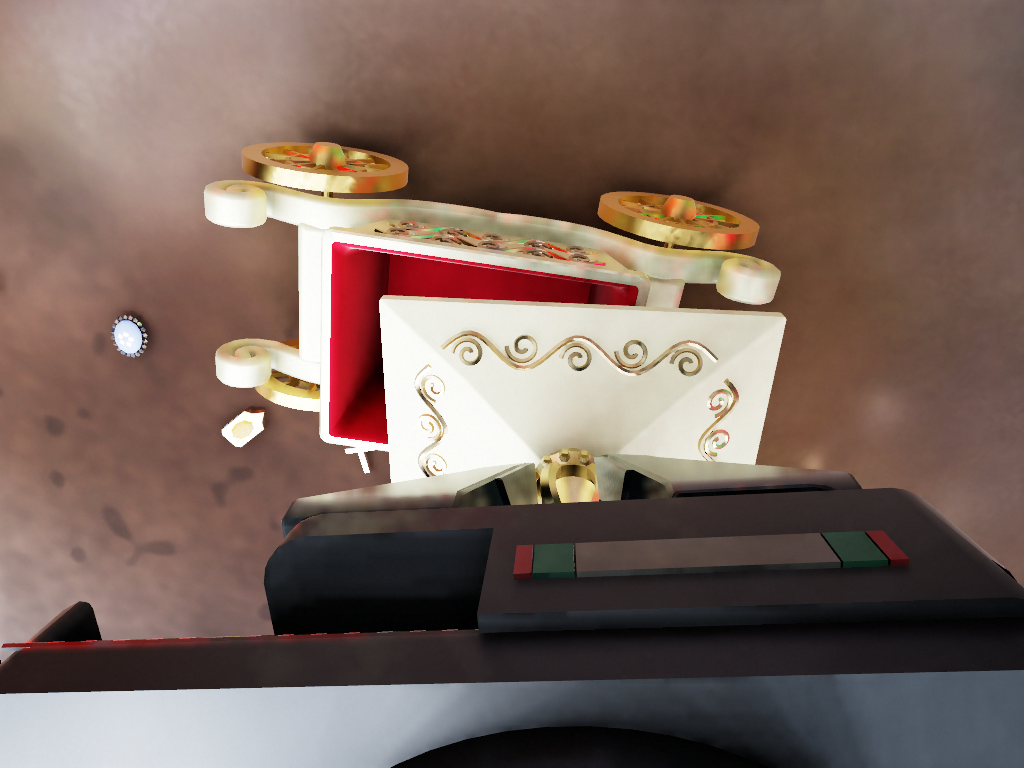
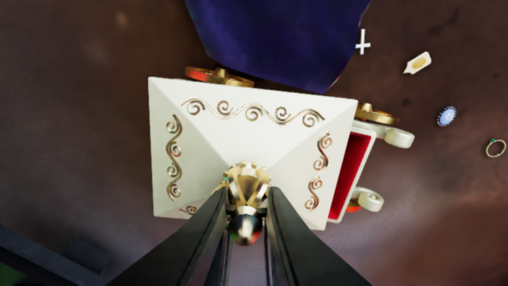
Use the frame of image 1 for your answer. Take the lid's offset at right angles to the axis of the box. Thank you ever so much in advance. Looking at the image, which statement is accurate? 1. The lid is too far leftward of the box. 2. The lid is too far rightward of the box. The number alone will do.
2
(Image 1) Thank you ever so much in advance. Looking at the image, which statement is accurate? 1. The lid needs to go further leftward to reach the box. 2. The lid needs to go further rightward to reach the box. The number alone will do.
1
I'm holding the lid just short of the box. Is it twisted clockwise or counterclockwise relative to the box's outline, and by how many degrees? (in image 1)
Counterclockwise, 7 degrees.
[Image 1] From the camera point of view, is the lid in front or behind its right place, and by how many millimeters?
Behind, 9.2 mm
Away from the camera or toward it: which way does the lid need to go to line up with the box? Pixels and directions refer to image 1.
toward
